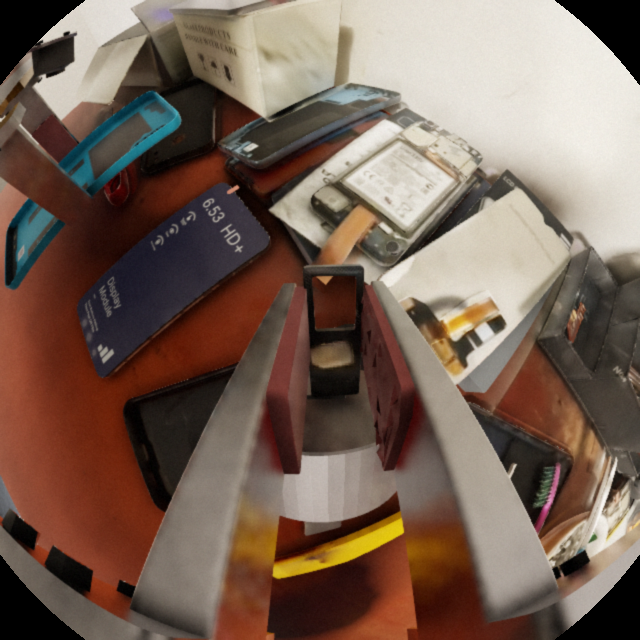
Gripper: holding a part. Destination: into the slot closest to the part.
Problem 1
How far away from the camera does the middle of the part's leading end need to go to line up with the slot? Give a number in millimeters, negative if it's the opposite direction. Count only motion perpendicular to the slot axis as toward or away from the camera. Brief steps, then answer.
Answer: Leading end at (335, 394), slot at (319, 397)
Gap along the axis ≈ 1.1 mm
Pushed straight in, it lands at (335, 397)
Its miss has a component of 1.0 px nearer to the camera
Scale that way ≈ 1.26 px/mm
Offset = 1.0 / 1.26 = 0.8 mm
Final answer: 0.8
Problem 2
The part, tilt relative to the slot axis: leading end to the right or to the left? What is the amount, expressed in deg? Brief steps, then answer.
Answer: Leading end at (335, 394)
30 mm back along its center line: (333, 316)
If it were straight, that would be at (334, 306)
The difference has a component of 2.0 px to the left
At about 3.39 px/mm, that's 2.0 / 3.39 = 0.6 mm
Its tail end leans asin(0.6 / 30) = 1° that way, so its leading end points to the right
Final answer: 1° right
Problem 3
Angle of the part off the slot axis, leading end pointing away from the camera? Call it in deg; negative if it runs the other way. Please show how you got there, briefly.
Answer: If it were straight, the part would be seen about 65° from end-on
It's seen about 46° from end-on
Its tail end leans 65 - 46 = 19° nearer to the camera, so its leading end points further from the camera
Final answer: 19
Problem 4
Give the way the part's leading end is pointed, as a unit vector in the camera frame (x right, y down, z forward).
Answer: [0.05, 0.88, 0.47]
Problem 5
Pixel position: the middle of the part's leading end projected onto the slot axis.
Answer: (319, 394)
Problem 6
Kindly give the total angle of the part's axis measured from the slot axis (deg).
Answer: 19
